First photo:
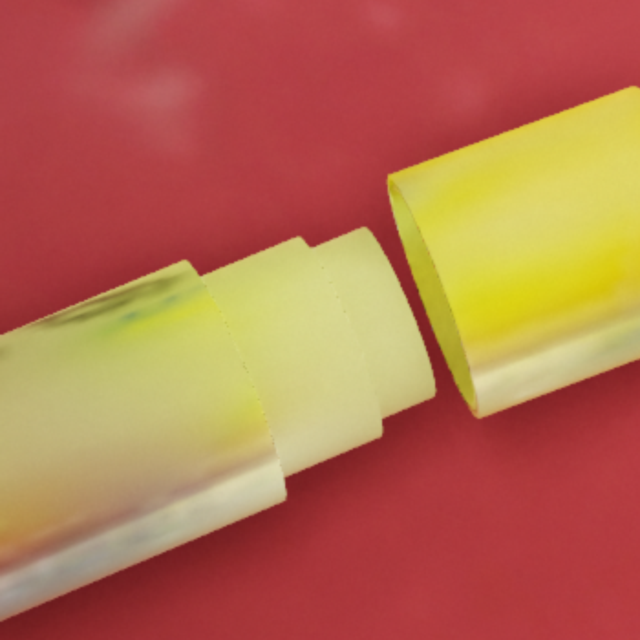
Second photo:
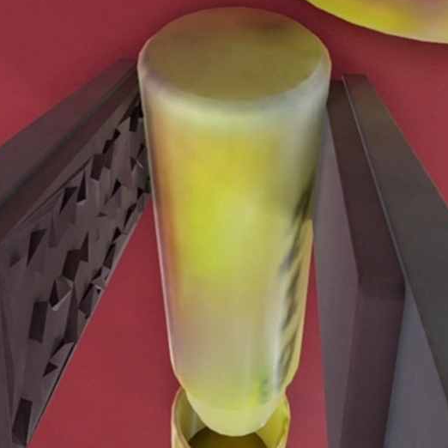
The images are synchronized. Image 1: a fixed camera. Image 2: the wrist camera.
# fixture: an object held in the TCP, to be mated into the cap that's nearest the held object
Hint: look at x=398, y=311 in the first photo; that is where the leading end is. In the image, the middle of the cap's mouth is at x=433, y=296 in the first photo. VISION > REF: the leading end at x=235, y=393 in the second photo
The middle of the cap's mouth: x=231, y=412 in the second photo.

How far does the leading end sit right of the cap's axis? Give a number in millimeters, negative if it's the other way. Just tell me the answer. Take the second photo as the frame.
0.6
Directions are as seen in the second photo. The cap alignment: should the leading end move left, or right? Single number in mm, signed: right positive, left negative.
-0.6
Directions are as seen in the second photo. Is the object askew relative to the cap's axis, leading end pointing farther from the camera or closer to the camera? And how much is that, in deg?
1° farther
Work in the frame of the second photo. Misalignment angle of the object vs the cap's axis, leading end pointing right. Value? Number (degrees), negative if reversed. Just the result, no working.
3
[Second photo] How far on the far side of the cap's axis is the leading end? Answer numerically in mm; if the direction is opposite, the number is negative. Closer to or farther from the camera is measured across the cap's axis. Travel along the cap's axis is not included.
2.2
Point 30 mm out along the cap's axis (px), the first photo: x=127, y=409
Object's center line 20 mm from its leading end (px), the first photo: x=199, y=394
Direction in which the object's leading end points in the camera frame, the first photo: [0.90, -0.37, 0.23]
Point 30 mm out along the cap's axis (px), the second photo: x=239, y=323
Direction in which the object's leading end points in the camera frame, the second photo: [-0.03, 0.78, 0.62]
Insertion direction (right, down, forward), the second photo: [-0.08, 0.79, 0.60]
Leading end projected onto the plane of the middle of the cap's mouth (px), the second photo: x=234, y=402
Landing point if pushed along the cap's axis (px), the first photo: x=431, y=299
